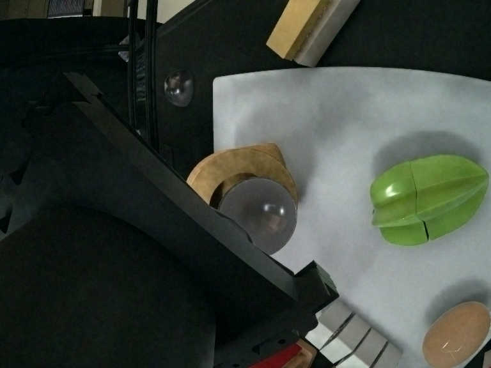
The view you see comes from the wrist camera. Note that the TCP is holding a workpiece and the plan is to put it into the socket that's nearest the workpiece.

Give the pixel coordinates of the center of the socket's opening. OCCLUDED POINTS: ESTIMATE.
[245, 208]
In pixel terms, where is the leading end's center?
[248, 211]
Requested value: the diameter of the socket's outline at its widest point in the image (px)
73
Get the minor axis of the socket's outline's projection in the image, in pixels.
68
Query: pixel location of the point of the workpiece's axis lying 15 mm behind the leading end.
[254, 215]
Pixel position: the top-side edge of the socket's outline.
[245, 171]
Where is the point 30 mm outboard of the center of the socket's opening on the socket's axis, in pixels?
[260, 219]
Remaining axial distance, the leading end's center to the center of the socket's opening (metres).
0.001 m
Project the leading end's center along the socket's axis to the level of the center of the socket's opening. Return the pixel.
[248, 211]
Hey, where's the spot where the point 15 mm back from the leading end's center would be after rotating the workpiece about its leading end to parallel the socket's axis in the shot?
[255, 216]
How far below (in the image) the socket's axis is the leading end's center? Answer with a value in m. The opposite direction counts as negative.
0.002
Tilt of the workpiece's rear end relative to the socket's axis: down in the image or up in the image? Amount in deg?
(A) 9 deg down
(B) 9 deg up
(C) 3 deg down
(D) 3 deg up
D
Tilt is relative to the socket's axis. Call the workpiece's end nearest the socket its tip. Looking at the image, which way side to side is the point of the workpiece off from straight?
Right
